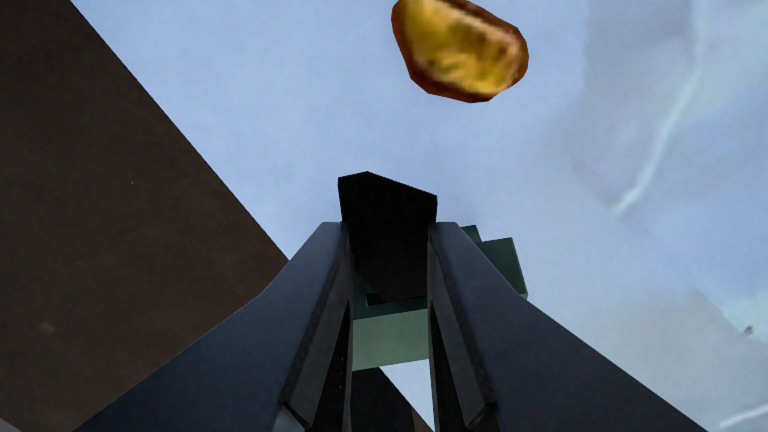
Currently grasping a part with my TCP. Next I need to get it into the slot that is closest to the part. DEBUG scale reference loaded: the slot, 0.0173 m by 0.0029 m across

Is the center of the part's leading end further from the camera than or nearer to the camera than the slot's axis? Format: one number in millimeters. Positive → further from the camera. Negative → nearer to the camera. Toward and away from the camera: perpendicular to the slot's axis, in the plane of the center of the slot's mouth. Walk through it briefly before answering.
Leading end at (400, 298), slot at (406, 293)
Gap along the axis ≈ 3.0 mm
Pushed straight in, it lands at (401, 304)
Its miss has a component of 10.2 px nearer to the camera
Scale that way ≈ 4.33 px/mm
Offset = 10.2 / 4.33 = 2.4 mm
So: -2.4
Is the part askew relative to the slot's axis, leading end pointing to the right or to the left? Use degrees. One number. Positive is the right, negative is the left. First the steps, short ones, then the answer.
Leading end at (400, 298)
30 mm back along its center line: (376, 204)
If it were straight, that would be at (391, 222)
The difference has a component of 12.6 px to the left
At about 5.91 px/mm, that's 12.6 / 5.91 = 2.1 mm
Its rear end leans asin(2.1 / 30) = 4° that way, so its leading end points to the right
So: +4
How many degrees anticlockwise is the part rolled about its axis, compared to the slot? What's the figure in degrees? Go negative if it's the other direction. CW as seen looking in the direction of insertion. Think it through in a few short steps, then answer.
Across its leading end, its midline runs from (384, 300) to (416, 297)
Matched to the slot, that would run from (384, 301) to (416, 295)
So it's rolled about 7° clockwise
So: -7
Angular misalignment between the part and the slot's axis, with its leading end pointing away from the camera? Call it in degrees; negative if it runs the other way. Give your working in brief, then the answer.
If it were straight, the part would be seen about 25° from end-on
It's seen about 33° from end-on
Its rear end leans 33 - 25 = 8° further from the camera, so its leading end points nearer to the camera
So: -8
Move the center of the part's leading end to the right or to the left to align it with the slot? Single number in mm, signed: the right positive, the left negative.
+1.3
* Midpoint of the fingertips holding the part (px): (389, 250)
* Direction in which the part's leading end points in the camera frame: [0.15, 0.63, 0.76]
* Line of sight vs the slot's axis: 25°
